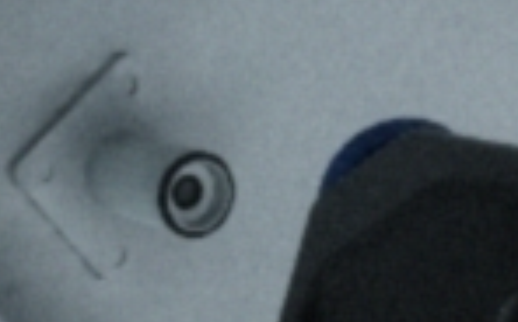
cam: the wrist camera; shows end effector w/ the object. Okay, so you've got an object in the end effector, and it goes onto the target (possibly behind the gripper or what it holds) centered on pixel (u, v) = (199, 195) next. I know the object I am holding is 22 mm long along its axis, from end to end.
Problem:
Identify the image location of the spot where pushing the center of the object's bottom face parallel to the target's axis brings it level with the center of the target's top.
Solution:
(219, 146)

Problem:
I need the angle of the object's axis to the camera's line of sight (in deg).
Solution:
29

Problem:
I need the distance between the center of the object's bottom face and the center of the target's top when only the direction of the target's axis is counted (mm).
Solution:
28.5

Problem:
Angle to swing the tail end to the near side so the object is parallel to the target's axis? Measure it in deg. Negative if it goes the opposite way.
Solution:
-12

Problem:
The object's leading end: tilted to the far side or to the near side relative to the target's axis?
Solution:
Far side

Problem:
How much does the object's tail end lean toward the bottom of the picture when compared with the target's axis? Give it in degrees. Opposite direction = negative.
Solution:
17

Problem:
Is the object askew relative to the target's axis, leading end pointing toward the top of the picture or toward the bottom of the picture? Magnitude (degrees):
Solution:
17 degrees up

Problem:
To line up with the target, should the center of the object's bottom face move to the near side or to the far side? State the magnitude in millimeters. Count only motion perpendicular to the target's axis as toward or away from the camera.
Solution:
0.6 mm to the near side

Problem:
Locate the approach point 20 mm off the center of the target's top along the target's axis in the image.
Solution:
(317, 233)

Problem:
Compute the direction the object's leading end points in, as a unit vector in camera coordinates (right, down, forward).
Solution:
[-0.30, -0.38, 0.87]

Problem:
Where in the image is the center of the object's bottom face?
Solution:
(396, 195)

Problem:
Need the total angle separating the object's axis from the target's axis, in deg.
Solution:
21
